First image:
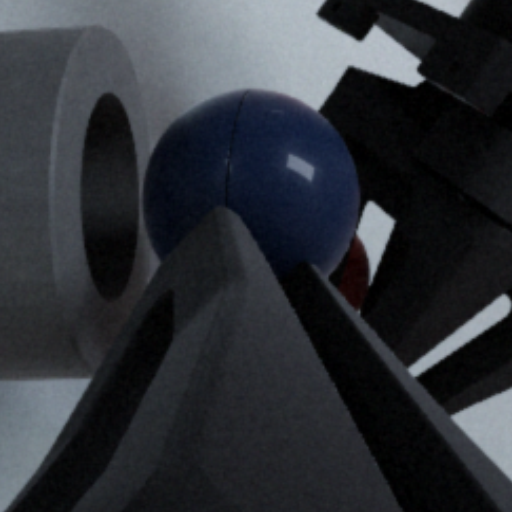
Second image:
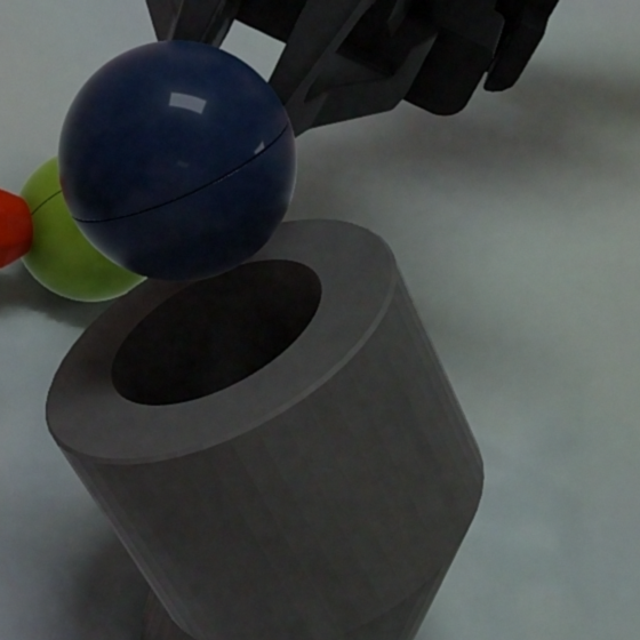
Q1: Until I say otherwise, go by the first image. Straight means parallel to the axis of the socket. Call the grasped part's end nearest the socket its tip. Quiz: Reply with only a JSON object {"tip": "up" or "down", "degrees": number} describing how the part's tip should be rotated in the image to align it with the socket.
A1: {"tip": "down", "degrees": 4.6}
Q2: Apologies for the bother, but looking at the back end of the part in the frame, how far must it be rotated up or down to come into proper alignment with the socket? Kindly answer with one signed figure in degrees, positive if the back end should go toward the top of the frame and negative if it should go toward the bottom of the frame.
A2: +4.6°
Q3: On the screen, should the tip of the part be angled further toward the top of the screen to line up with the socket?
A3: No
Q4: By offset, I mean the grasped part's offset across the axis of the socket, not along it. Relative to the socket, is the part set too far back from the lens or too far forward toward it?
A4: Too far forward toward the lens, 6.3 mm.
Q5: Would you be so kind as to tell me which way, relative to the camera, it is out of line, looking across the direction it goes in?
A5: Toward the camera
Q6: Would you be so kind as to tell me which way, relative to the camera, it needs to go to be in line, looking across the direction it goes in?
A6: Away from the camera
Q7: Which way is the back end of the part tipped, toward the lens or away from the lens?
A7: Toward the lens
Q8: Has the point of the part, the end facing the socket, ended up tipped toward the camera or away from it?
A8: Away from it
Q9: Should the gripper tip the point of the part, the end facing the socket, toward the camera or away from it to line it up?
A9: Toward the camera
